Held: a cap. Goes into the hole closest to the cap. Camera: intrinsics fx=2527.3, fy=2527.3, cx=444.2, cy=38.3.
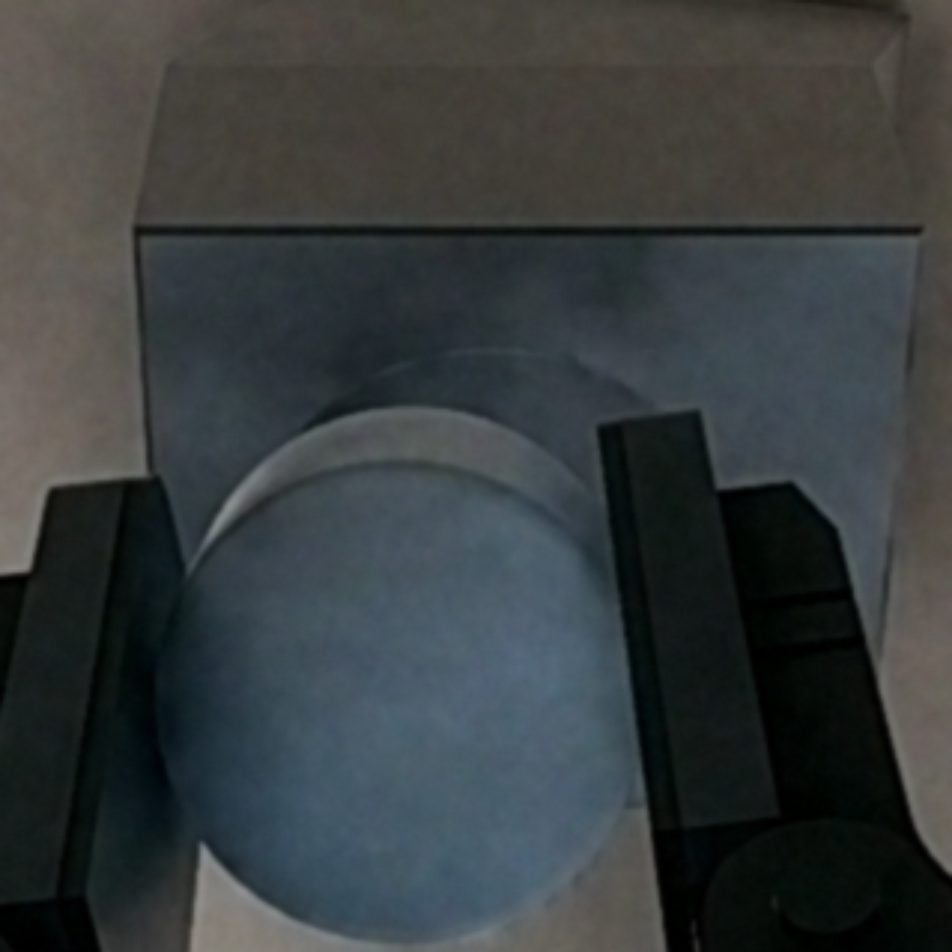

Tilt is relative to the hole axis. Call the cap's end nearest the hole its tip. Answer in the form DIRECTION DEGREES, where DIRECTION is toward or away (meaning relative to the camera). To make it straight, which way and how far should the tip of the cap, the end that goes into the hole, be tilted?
toward 23

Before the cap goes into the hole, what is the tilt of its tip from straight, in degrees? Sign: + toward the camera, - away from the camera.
-23°

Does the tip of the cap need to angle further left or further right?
Further left

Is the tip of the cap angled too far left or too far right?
Too far right

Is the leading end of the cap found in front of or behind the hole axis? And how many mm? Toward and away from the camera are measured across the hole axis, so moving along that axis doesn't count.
In front, 9.6 mm

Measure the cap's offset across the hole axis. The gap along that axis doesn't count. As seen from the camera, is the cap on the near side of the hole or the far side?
near

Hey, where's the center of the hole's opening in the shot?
(488, 533)

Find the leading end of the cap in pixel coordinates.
(414, 624)

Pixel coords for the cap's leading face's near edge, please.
(415, 402)

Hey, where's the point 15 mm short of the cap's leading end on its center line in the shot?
(401, 697)

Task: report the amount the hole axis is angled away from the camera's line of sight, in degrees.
38°

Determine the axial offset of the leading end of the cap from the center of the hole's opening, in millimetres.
21.8 mm

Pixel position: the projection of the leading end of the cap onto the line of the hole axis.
(494, 735)

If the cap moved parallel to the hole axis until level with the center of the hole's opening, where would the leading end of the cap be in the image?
(416, 429)

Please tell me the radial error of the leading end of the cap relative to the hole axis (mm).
10.9 mm
